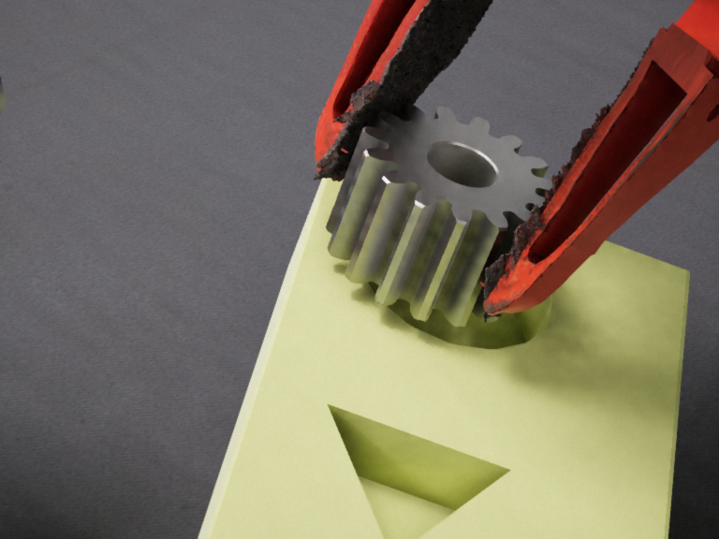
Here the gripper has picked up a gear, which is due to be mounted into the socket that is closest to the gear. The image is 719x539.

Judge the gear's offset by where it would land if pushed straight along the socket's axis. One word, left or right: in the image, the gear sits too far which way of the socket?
left
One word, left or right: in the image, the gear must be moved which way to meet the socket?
right
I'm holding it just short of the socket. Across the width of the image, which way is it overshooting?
To the left.
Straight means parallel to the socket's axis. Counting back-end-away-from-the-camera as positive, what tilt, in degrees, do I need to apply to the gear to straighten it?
-5 degrees
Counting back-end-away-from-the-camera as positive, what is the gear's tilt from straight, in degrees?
5 degrees
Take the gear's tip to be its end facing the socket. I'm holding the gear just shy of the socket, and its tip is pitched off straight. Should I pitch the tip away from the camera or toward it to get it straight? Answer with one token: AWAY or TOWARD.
AWAY
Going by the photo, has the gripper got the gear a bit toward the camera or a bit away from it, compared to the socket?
A bit toward the camera, 4.4 mm.
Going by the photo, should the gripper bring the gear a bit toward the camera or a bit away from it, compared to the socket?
A bit away from the camera, 4.4 mm.
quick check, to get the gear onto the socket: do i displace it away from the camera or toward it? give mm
away from the camera, 4.4 mm
